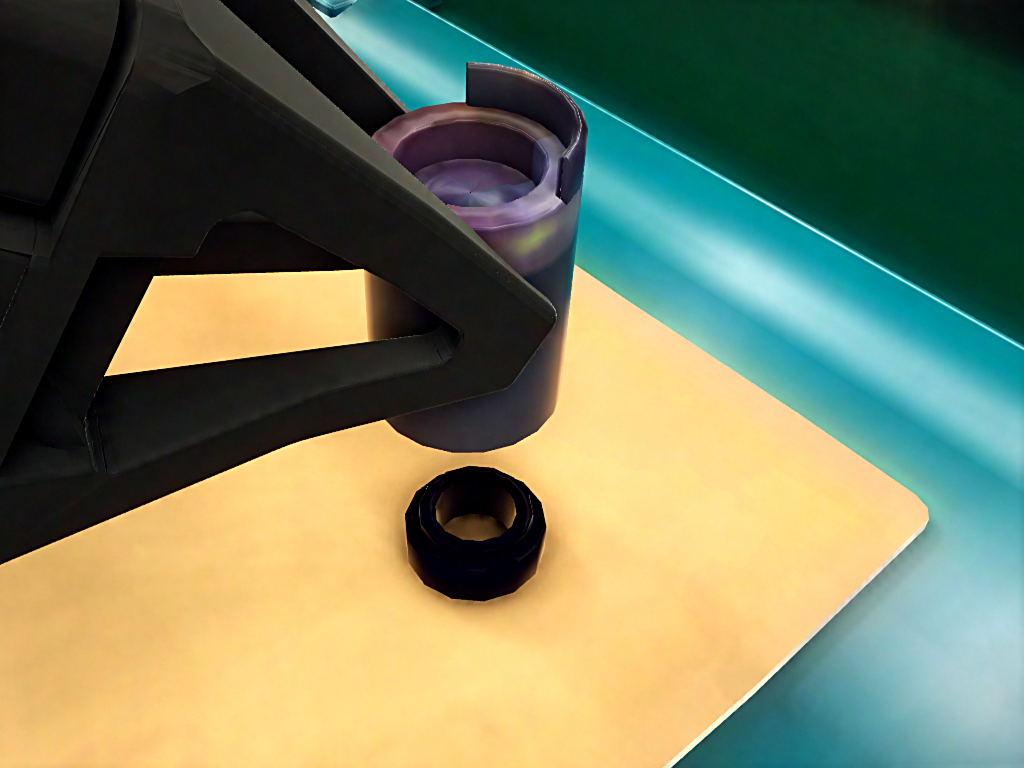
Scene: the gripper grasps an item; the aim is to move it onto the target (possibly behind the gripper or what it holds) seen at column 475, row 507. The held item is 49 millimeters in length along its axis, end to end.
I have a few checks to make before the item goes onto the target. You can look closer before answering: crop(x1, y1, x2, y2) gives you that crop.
crop(200, 80, 830, 710)
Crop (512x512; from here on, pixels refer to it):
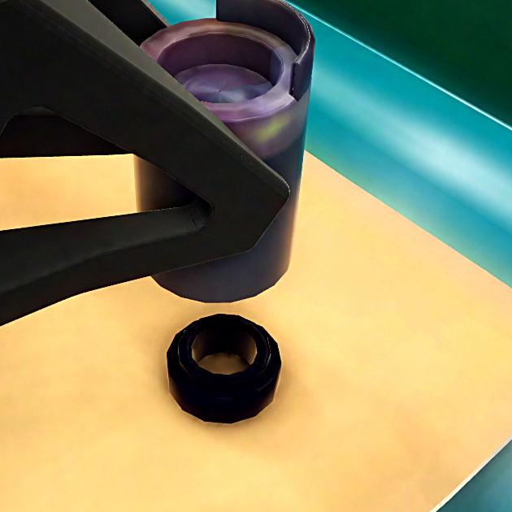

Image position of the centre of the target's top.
(223,347)

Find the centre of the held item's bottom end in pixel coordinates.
(216,248)

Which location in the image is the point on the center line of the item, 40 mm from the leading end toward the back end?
(220,80)

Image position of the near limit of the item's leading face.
(214,306)

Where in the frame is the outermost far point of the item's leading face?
(217,196)

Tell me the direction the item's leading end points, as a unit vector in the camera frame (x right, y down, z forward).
[-0.04, 0.71, 0.71]

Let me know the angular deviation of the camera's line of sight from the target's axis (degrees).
40°

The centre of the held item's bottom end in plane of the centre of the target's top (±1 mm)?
no

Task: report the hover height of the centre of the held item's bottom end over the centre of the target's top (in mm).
27 mm

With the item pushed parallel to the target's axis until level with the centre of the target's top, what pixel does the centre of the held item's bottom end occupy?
(215,335)

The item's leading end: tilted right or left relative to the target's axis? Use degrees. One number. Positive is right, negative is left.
0

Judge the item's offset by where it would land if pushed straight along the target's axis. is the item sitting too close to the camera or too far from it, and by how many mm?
too far from the camera, 3 mm

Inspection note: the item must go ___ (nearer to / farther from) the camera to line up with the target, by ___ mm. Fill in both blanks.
Nearer to, 3 mm

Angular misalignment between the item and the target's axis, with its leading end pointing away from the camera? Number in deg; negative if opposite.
1

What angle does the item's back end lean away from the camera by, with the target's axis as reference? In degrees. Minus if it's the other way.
-1
